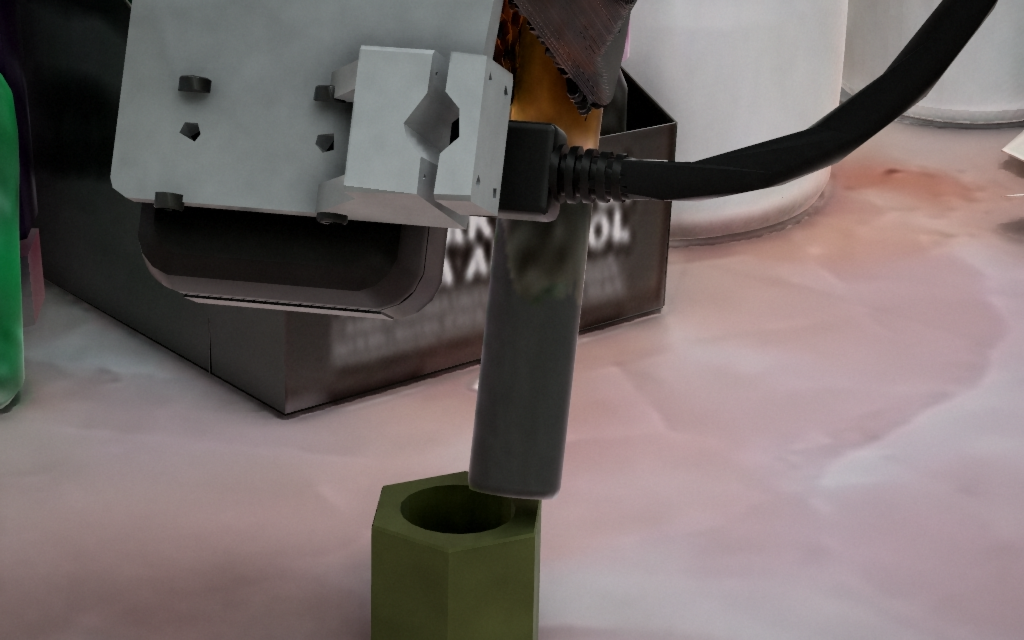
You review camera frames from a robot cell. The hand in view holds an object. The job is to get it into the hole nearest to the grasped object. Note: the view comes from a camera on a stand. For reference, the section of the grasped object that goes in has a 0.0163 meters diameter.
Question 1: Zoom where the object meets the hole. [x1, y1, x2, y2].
[300, 160, 780, 640]
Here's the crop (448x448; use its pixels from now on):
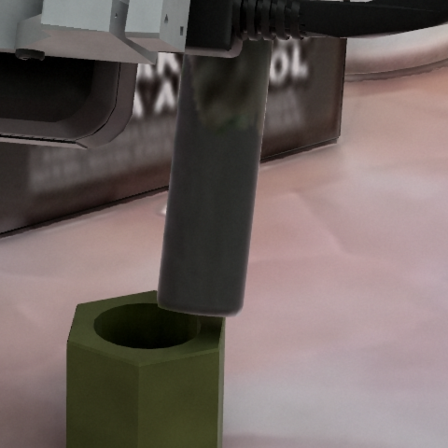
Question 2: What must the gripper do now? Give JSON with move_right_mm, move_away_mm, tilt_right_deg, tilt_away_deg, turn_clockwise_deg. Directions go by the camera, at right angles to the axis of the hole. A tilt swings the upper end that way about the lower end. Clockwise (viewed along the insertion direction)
{"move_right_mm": -9.7, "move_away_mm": 3.2, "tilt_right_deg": -5, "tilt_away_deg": -19, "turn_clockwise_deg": 0}
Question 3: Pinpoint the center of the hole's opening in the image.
(147, 325)
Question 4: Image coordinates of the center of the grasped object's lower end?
(199, 310)
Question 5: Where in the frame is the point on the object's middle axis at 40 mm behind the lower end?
(223, 98)
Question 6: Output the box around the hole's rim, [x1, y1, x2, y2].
[93, 303, 200, 349]
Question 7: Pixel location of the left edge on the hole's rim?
(92, 324)
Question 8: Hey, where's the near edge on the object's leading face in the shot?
(200, 315)
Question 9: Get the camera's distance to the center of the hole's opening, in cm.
62.4 cm
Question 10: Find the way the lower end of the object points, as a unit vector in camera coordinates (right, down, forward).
[-0.11, 0.99, 0.06]
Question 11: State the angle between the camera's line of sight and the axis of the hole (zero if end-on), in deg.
65°
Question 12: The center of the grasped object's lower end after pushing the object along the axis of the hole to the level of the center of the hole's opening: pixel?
(198, 334)
